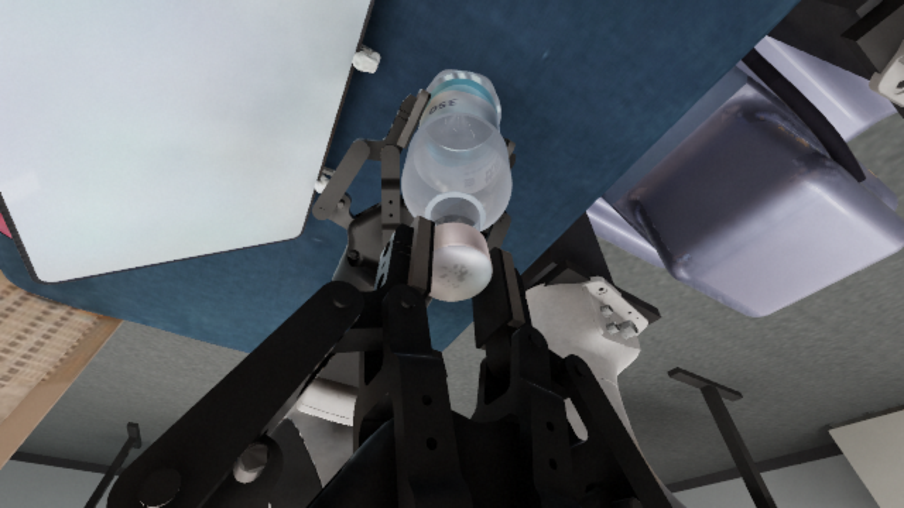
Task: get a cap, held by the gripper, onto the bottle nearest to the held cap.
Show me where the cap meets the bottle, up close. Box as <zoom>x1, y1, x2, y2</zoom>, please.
<zoom>380, 140, 570, 330</zoom>
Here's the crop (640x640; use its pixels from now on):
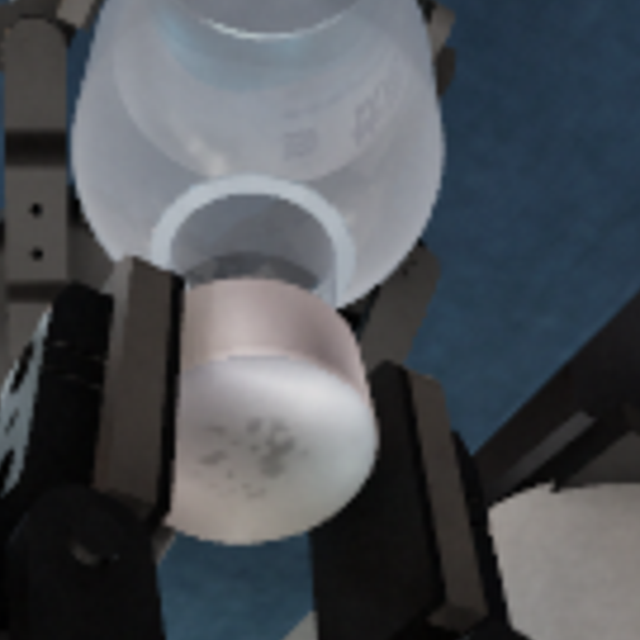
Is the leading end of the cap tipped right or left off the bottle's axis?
left
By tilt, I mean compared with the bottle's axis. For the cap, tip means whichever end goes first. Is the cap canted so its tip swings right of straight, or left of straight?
Left
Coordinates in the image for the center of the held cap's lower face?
(241, 376)
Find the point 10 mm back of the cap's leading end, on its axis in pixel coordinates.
(247, 429)
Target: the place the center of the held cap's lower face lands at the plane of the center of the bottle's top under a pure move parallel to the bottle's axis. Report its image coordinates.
(249, 213)
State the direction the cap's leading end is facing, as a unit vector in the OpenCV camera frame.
[-0.07, -0.63, 0.78]
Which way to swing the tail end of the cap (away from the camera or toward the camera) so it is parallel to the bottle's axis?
away
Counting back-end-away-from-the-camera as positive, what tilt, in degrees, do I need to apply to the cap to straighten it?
6 degrees
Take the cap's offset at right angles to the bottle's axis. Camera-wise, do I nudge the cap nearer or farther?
farther
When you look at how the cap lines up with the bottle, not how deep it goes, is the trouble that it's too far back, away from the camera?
No
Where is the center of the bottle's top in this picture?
(252, 262)
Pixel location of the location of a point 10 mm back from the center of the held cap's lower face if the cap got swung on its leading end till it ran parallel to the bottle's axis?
(238, 435)
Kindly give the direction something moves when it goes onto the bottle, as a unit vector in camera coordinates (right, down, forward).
[0.04, -0.70, 0.72]
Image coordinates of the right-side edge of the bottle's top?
(355, 267)
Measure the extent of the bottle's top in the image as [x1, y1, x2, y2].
[149, 176, 354, 338]
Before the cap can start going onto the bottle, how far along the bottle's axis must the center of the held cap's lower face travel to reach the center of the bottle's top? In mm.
34.3 mm
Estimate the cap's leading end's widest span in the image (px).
240
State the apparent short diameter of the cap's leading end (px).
187
